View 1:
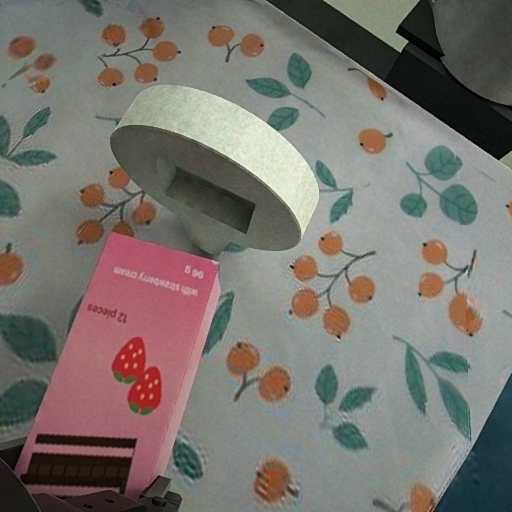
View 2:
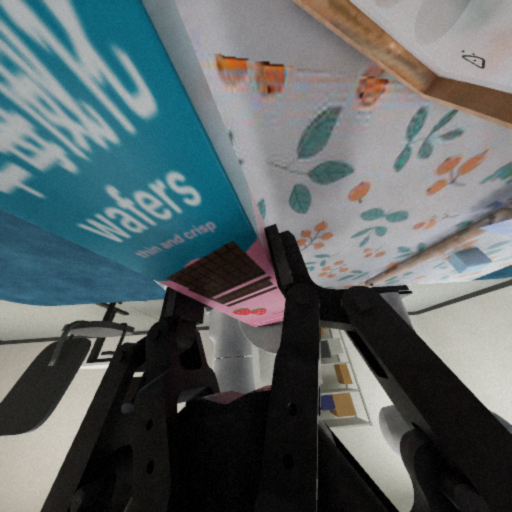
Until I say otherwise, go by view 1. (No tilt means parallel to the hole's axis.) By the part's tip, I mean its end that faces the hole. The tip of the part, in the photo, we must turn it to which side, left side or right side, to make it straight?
right
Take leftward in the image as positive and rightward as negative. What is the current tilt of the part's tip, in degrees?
8.9°
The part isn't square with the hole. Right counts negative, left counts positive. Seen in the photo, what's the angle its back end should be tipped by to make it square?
8.9°
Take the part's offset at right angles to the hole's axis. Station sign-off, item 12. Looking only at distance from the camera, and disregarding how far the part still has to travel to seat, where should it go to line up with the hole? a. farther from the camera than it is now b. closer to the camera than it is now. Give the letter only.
a
